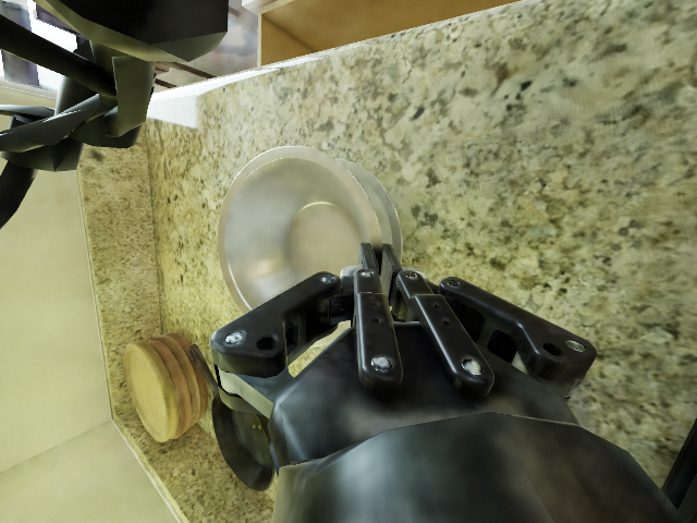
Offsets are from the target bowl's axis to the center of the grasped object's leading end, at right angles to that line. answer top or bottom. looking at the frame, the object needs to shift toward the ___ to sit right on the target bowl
top

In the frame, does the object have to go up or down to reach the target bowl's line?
It has to go up in the frame.

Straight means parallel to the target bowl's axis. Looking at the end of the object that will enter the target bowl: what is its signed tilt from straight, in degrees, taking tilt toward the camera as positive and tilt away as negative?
-9°
